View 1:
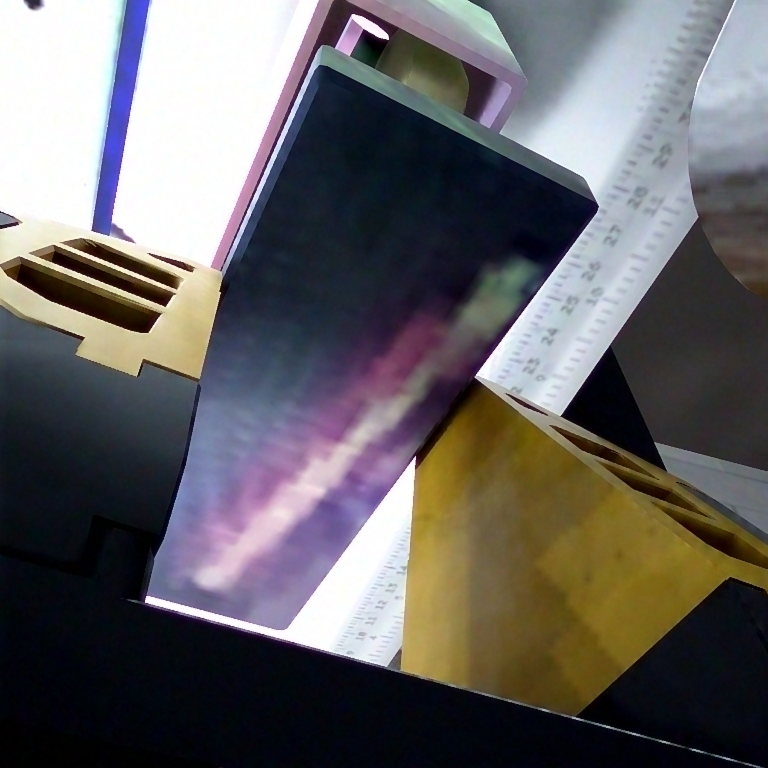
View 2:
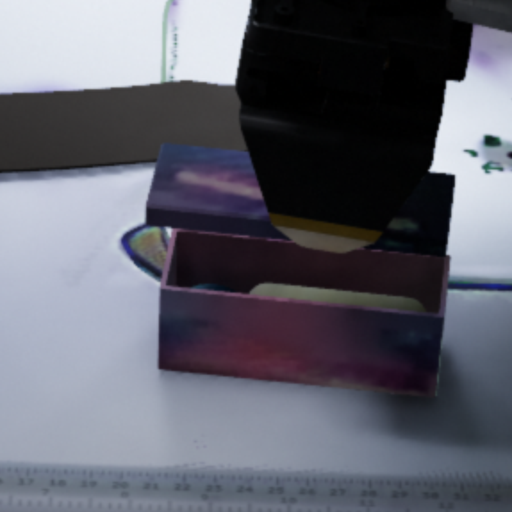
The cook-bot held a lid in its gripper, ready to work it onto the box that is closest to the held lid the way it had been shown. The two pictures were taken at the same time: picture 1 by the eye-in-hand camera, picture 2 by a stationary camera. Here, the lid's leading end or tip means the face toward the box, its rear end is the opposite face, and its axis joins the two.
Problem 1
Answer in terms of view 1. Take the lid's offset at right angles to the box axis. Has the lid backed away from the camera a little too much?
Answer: Yes
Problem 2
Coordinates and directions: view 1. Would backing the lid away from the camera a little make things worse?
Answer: Yes
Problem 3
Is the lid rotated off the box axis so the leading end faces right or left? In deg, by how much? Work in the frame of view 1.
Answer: Right, 2°
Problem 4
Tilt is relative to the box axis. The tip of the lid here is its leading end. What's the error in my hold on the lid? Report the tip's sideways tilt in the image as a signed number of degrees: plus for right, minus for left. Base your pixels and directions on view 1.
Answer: 2°
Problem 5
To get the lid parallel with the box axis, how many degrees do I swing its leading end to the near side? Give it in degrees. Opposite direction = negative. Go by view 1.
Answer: 1
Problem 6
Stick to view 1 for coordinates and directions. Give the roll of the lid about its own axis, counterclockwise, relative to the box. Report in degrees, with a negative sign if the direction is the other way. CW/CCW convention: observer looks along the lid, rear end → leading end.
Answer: -1
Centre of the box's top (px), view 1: [307, 285]
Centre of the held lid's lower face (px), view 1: [300, 397]
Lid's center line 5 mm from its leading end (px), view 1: [298, 419]
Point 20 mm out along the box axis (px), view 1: [304, 354]
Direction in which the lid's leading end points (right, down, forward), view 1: [-0.02, -0.64, 0.77]
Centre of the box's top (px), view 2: [306, 272]
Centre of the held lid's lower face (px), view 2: [301, 208]
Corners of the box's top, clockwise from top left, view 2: [173, 227], [448, 255], [442, 317], [160, 288]
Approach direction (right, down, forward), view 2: [-0.08, 0.76, 0.64]
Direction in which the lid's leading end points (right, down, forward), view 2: [-0.08, 0.79, 0.61]
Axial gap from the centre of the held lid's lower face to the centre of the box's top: 2.69 cm
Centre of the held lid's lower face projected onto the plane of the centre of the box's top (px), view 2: [297, 272]
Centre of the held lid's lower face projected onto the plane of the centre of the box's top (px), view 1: [305, 298]
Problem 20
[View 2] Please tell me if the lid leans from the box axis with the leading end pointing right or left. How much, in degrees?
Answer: 0°
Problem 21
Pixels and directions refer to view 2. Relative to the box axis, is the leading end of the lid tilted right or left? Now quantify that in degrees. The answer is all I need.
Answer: 0°
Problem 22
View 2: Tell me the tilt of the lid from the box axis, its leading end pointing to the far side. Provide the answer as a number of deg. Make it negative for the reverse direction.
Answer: -2
